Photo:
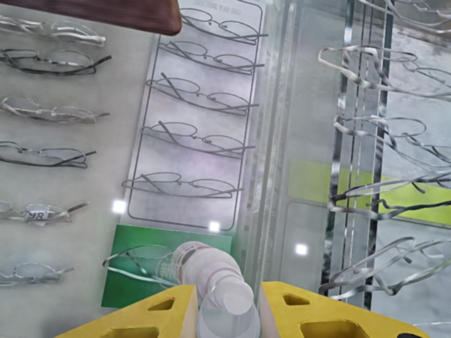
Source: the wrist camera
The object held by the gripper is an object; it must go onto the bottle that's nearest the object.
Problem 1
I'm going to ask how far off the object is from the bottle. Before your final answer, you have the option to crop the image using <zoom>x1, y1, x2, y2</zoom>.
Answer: <zoom>110, 158, 290, 338</zoom>
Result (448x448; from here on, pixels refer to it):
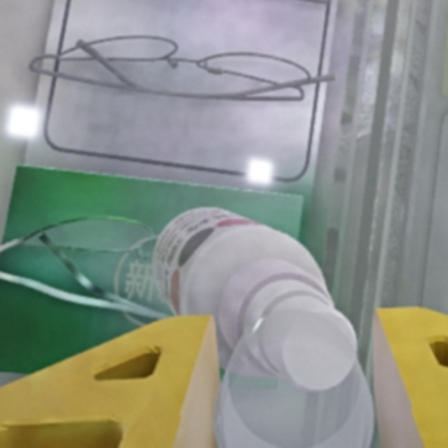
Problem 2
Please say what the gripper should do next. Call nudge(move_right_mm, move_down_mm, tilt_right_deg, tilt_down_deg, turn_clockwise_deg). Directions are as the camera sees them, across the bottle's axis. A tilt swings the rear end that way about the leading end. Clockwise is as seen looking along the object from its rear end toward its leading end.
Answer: nudge(9.7, 2.0, 14, 5, 0)
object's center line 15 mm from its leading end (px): [294, 400]
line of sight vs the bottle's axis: 19°
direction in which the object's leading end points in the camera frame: [0.01, 0.22, 0.98]
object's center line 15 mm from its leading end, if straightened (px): [326, 411]
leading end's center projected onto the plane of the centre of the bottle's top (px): [256, 339]
